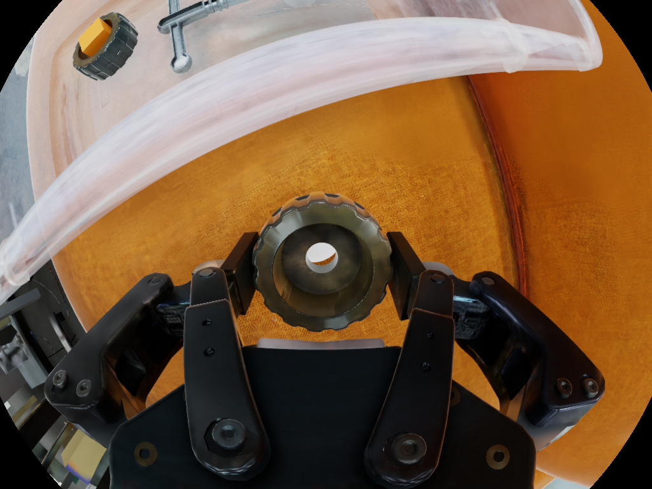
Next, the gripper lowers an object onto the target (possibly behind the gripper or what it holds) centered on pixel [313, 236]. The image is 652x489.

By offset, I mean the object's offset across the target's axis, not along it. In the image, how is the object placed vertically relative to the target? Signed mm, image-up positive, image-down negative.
-7.1 mm
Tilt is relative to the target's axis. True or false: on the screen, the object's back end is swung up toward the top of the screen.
False
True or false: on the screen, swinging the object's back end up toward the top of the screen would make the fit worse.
False
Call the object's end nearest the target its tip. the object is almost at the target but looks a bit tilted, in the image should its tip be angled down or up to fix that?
its tip should be angled down.
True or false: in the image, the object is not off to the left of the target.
True
